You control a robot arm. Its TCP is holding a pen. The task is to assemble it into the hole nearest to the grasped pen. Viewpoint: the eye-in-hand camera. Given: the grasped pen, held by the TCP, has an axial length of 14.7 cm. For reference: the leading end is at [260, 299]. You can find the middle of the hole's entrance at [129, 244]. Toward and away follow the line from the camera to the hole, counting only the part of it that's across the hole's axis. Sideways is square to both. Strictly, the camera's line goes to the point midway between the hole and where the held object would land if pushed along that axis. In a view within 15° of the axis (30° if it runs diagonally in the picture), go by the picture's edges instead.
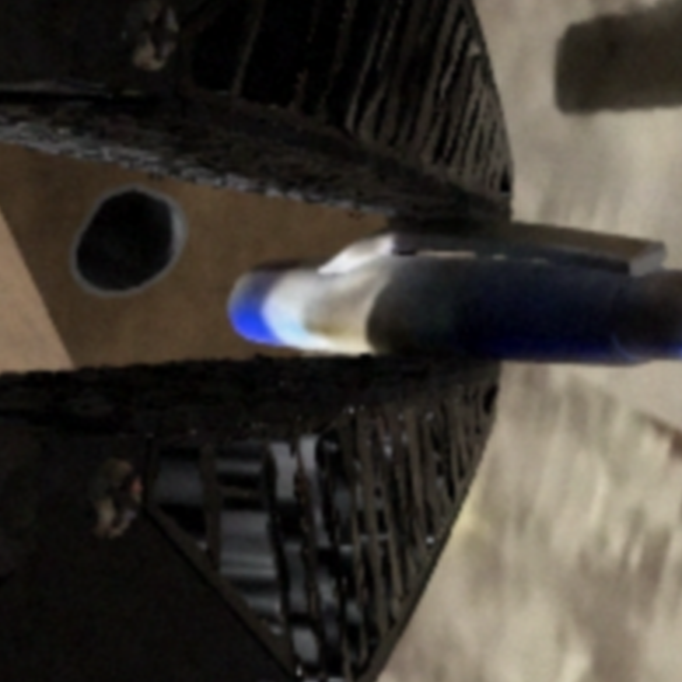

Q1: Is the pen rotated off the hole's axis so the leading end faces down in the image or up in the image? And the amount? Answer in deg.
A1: 12.6° down
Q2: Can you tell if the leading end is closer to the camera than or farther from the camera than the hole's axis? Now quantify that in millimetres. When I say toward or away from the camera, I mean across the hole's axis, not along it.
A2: 3 mm farther
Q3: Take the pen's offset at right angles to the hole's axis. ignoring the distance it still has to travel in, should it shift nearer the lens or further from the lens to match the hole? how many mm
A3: nearer the lens, 3 mm
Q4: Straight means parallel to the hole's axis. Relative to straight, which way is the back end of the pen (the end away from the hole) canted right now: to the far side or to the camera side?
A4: Camera side
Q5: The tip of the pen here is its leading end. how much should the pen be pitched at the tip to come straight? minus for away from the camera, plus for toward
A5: +10.5°
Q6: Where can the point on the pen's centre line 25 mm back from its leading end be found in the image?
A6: [406, 306]
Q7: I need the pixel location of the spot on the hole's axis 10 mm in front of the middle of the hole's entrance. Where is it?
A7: [184, 271]
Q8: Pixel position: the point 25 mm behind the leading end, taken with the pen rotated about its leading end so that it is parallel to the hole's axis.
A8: [416, 377]
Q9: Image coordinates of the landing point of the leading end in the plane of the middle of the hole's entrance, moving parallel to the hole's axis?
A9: [154, 247]
